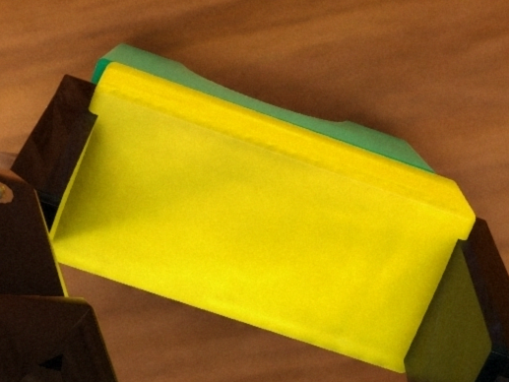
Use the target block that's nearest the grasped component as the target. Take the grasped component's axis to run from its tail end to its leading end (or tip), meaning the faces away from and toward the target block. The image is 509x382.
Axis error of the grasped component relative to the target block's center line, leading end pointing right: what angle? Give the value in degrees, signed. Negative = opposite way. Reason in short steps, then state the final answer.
Leading end at [255, 198]
10 mm back along its center line: [257, 224]
If it were straight, that would be at [257, 215]
The difference has a component of 0.6 px right
At about 6.47 px/mm, that's 0.6 / 6.47 = 0.1 mm
Its tail end leans asin(0.1 / 10) = 1° that way, so its leading end points left
So: -1

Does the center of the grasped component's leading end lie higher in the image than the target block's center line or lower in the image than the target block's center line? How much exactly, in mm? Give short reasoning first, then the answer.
Leading end at [255, 198], target block at [241, 197]
Gap along the axis ≈ 3.5 mm
Pushed straight on, it lands at [255, 193]
Its miss has a component of 3.4 px toward the top of the picture
Scale that way ≈ 5.84 px/mm
Offset = 3.4 / 5.84 = 0.6 mm
So: 0.6 mm higher

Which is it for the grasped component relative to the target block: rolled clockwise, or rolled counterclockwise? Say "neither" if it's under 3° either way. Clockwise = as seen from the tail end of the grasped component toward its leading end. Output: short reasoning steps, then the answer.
Across its leading end, its midline runs from [81, 139] to [424, 256]
Matched to the target block, that would run from [80, 142] to [425, 253]
So it's rolled about 1° clockwise
So: neither

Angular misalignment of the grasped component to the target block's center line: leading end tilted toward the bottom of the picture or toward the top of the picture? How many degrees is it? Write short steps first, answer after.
Leading end at [255, 198]
10 mm back along its center line: [257, 224]
If it were straight, that would be at [257, 215]
The difference has a component of 9.1 px toward the bottom of the picture
At about 6.36 px/mm, that's 9.1 / 6.36 = 1.4 mm
Its tail end leans asin(1.4 / 10) = 8° that way, so its leading end points toward the top of the picture
So: 8° up
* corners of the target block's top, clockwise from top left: [97, 55], [441, 173], [382, 335], [41, 220]
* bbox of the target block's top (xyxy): [41, 55, 441, 335]
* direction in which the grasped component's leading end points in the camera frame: [-0.03, -0.22, 0.98]
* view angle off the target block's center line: 14°
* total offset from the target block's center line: 2.4 mm
